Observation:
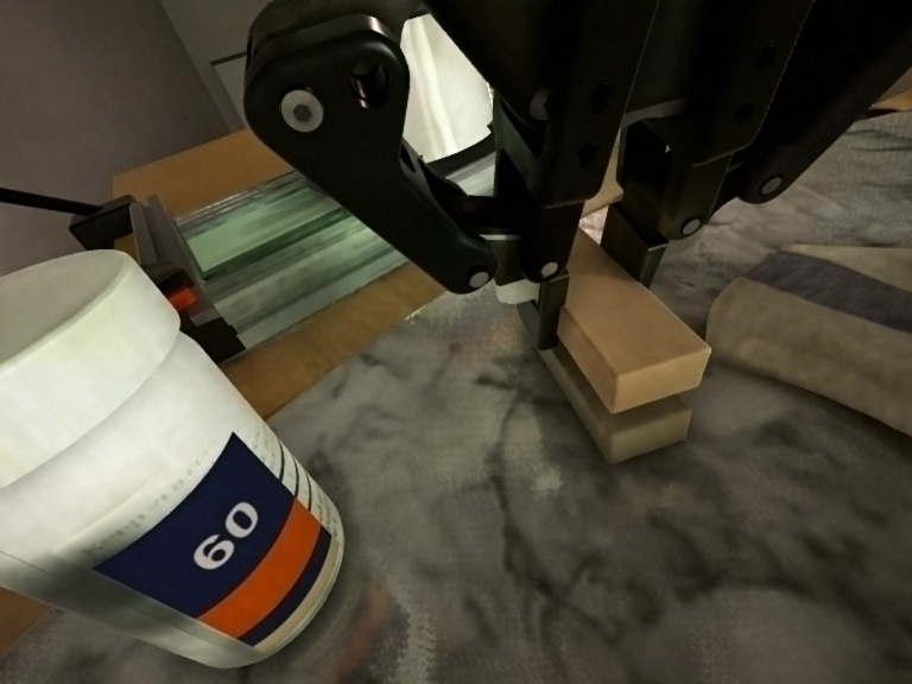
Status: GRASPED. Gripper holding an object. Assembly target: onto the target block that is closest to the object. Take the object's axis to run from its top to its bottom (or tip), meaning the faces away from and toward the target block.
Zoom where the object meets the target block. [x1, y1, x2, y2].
[410, 180, 750, 520]
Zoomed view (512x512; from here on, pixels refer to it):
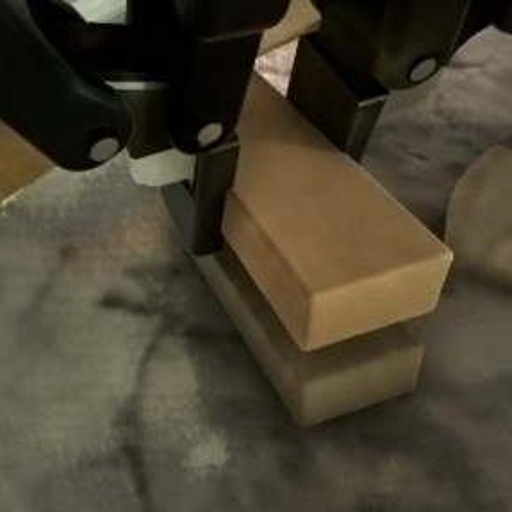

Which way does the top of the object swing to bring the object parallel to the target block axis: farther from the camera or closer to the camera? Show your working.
Bottom at [265, 204]
10 mm back along its center line: [268, 167]
If it were straight, that would be at [265, 166]
The difference has a component of 1.1 px closer to the camera
At about 2.83 px/mm, that's 1.1 / 2.83 = 0.4 mm
Its top leans asin(0.4 / 10) = 2° that way, so its bottom points farther from the camera
So: farther

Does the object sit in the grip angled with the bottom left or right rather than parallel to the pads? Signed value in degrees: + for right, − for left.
0

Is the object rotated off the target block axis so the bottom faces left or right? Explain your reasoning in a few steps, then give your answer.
Bottom at [265, 204]
10 mm back along its center line: [268, 167]
If it were straight, that would be at [265, 166]
The difference has a component of 2.9 px right
At about 5.1 px/mm, that's 2.9 / 5.1 = 0.6 mm
Its top leans asin(0.6 / 10) = 3° that way, so its bottom points left
So: left

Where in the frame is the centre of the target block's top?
[267, 244]

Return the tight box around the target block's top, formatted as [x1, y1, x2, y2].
[161, 150, 428, 388]

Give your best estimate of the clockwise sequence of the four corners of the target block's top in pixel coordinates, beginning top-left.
[161, 177], [246, 150], [428, 344], [300, 388]

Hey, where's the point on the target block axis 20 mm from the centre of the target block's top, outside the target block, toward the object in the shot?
[266, 173]

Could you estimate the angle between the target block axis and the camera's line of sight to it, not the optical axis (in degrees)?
48°

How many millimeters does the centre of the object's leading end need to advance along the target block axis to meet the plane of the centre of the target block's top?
12.2 mm

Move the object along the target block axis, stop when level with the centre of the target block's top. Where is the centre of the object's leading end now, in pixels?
[266, 246]

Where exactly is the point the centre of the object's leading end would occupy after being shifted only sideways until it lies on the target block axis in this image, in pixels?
[267, 202]

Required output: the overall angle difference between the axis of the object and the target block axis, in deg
4°
